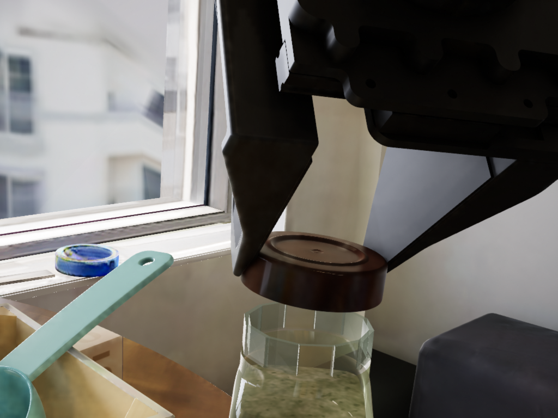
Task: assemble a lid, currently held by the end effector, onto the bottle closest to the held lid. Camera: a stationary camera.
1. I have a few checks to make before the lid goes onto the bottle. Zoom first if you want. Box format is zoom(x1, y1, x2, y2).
zoom(190, 150, 440, 400)
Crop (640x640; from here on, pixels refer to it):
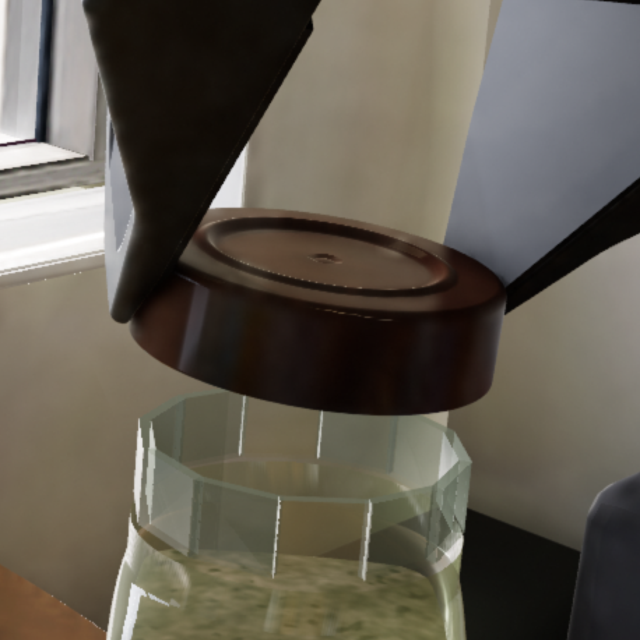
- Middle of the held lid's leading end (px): (309, 349)
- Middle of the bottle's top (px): (303, 439)
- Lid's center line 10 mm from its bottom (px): (322, 271)
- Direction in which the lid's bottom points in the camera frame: [-0.14, 0.97, 0.21]
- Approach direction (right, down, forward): [-0.08, 0.97, 0.21]
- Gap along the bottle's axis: 6.6 mm
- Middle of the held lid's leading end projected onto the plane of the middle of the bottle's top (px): (305, 401)
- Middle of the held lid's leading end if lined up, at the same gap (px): (308, 385)
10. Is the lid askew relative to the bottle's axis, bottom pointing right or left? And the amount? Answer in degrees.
Left, 4°
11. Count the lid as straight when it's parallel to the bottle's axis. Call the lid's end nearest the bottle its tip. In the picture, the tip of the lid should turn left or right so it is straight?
right
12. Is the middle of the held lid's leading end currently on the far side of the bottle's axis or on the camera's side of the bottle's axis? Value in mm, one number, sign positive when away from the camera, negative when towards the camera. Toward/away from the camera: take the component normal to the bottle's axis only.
13.6
